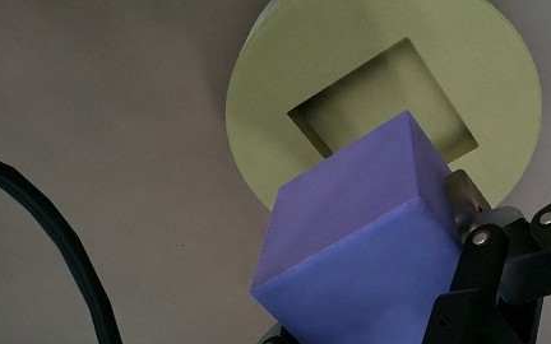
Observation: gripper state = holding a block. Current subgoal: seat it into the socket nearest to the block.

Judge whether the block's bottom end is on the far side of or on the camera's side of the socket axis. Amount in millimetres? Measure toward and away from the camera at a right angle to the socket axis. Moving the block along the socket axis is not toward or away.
6 mm to the far side
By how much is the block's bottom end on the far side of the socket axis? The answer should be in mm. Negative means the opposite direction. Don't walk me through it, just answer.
6
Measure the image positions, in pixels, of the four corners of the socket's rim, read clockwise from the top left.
(285, 112), (407, 36), (479, 146), (366, 209)
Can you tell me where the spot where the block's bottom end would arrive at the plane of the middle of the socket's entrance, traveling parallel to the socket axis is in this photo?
(380, 142)
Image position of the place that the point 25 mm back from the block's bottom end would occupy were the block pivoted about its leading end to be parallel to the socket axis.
(388, 246)
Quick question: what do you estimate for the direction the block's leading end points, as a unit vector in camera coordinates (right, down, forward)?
[-0.01, -0.46, 0.89]
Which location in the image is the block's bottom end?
(385, 205)
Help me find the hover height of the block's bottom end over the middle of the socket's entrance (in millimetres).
51
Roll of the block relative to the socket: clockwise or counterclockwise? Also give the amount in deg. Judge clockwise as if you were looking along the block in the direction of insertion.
1 deg counterclockwise
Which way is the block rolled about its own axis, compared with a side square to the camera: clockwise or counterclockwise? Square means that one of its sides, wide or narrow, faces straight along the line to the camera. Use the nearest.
counterclockwise
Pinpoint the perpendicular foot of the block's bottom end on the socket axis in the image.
(391, 191)
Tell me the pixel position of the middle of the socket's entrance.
(385, 130)
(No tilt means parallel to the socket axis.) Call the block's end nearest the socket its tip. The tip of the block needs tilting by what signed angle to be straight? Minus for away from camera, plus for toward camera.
+3°
